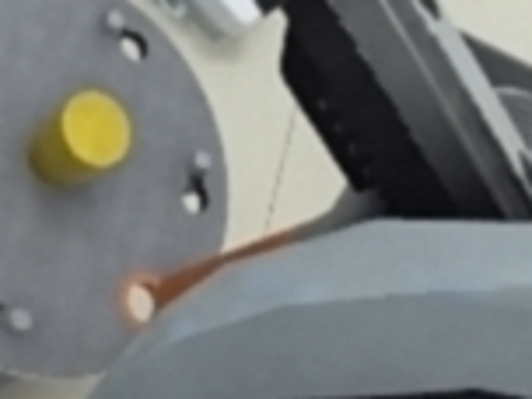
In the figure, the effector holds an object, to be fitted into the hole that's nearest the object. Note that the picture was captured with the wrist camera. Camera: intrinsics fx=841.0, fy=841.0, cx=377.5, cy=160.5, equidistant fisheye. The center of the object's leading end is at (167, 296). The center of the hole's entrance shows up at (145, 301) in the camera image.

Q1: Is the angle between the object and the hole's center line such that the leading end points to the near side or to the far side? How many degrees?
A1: 0 degrees
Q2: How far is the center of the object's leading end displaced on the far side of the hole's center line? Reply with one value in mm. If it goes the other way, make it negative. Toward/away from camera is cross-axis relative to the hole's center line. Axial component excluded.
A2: -4.4
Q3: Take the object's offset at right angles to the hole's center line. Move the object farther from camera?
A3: Yes
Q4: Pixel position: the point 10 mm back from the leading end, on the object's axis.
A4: (185, 290)
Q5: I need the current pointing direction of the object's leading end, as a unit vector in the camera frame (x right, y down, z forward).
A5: [-0.71, 0.30, 0.64]
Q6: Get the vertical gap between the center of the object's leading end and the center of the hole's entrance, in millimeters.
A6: 19.6
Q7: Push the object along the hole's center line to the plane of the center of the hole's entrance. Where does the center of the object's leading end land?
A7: (134, 306)
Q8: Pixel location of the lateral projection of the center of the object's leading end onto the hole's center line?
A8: (178, 291)
